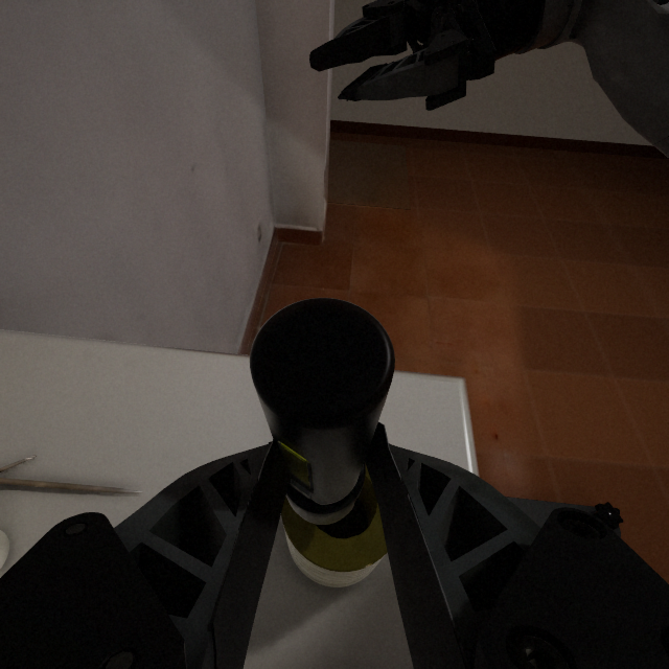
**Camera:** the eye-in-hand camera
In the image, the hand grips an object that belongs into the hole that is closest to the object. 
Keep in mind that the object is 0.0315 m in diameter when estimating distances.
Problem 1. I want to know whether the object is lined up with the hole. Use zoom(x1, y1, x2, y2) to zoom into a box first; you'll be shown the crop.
zoom(160, 310, 450, 600)
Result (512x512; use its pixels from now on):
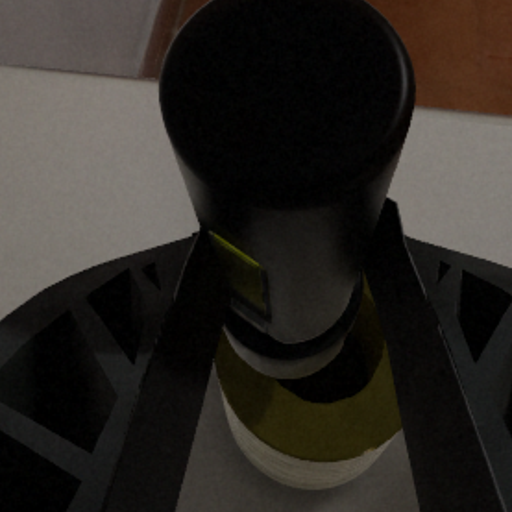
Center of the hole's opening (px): (322, 335)
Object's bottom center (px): (288, 311)
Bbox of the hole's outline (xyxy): [261, 274, 383, 403]
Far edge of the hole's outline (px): (330, 275)
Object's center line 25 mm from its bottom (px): (288, 288)
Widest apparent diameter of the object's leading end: 130 px
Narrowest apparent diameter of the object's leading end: 122 px
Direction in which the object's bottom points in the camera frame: [-0.02, 0.53, 0.85]
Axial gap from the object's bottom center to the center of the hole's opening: 20.5 mm
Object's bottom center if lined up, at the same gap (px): (327, 311)
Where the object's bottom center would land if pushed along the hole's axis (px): (286, 335)
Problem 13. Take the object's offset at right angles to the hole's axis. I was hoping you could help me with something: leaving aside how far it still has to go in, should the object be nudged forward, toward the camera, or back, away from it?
back
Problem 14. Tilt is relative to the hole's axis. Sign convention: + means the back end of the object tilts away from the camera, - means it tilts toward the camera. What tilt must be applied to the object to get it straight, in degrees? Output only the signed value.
+7
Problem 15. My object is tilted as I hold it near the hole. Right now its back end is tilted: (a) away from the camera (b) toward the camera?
b
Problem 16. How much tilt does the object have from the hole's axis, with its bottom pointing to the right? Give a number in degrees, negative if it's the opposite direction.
0
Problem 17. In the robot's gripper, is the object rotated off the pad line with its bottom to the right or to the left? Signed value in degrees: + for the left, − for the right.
0
